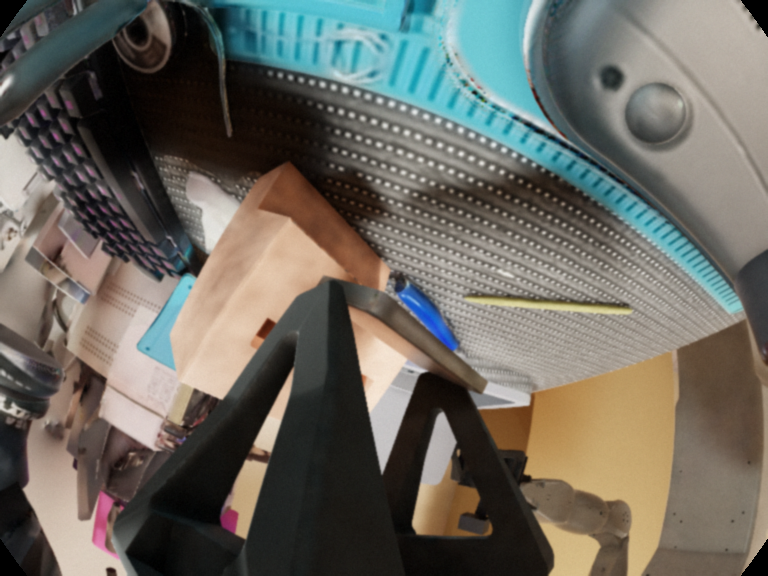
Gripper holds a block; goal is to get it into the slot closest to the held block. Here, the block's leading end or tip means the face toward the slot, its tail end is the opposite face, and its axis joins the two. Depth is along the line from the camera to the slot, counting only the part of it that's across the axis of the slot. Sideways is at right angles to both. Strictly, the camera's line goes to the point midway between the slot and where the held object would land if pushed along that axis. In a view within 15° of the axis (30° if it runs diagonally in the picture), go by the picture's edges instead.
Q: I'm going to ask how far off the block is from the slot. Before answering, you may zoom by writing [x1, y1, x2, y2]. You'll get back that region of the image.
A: [140, 50, 500, 410]
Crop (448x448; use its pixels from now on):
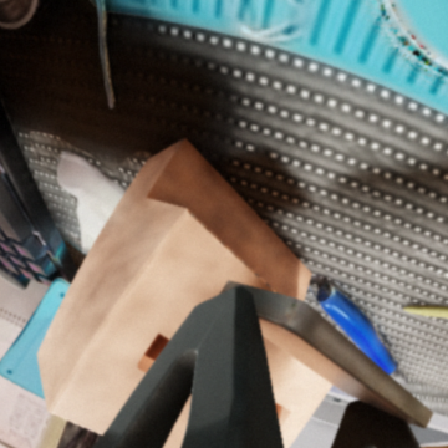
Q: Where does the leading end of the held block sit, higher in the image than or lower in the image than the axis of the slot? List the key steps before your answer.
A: Leading end at (294, 348), slot at (225, 394)
Gap along the axis ≈ 17.8 mm
Pushed straight in, it lands at (255, 324)
Its miss has a component of 74.0 px up in the image
Scale that way ≈ 3.38 px/mm
Offset = 74.0 / 3.38 = 21.9 mm
Answer: higher
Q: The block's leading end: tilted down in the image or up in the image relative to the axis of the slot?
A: down
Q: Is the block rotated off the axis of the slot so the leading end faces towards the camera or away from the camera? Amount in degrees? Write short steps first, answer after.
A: If it were straight, the block would be seen about 47° from end-on
It's seen about 41° from end-on
Its tail end leans 47 - 41 = 6° towards the camera, so its leading end points away from the camera
Answer: 6 degrees away
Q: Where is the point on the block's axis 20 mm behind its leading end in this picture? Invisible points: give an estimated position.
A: (349, 370)
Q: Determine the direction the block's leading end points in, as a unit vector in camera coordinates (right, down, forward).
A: [-0.63, -0.15, 0.76]
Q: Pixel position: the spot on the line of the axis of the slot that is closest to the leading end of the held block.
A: (259, 425)
